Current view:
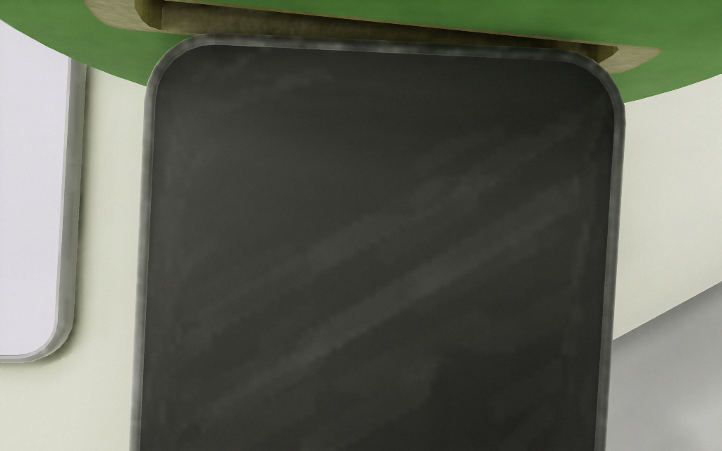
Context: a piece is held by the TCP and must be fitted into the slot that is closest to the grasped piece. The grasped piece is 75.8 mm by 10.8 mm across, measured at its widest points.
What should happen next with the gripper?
Swing the piece's back end 4 deg nearer to the camera, pivoting on its leading end. Turn it 9 deg clockwise, as seen from its back end. Then push it straight in.
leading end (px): x=386, y=45
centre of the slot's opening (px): x=385, y=38
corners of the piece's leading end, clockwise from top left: x=181, y=25, x=596, y=45, x=572, y=63, x=201, y=45
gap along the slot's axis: 1.2 mm
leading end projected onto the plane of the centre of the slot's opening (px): x=386, y=37
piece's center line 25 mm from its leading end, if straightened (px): x=380, y=198
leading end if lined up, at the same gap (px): x=385, y=45
